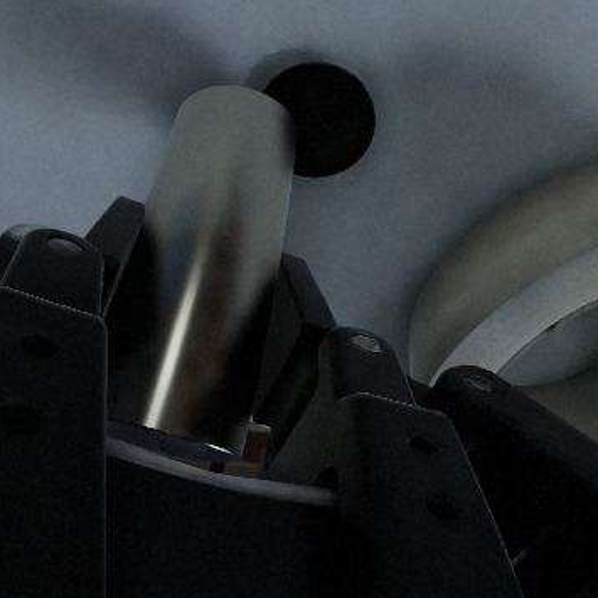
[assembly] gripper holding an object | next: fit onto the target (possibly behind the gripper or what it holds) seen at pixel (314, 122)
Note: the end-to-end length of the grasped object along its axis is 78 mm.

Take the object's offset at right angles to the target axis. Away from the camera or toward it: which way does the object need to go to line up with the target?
toward
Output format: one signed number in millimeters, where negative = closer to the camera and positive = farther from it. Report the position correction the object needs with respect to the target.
-5.2
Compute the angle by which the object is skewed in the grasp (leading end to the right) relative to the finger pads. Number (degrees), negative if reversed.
-1
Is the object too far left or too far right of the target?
left
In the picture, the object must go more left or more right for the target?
More right
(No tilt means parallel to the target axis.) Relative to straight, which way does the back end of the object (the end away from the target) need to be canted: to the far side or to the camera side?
Camera side
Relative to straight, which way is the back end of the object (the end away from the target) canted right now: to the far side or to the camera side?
Far side
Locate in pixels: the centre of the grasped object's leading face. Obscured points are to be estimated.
(236, 131)
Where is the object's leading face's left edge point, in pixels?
(176, 118)
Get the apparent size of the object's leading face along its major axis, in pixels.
122
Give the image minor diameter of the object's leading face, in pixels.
83
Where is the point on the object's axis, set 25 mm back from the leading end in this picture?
(216, 211)
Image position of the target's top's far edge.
(296, 175)
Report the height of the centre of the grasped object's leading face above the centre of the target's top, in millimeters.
8.8
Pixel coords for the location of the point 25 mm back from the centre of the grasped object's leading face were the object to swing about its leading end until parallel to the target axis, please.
(214, 175)
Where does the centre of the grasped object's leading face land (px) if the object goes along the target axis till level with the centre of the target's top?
(242, 120)
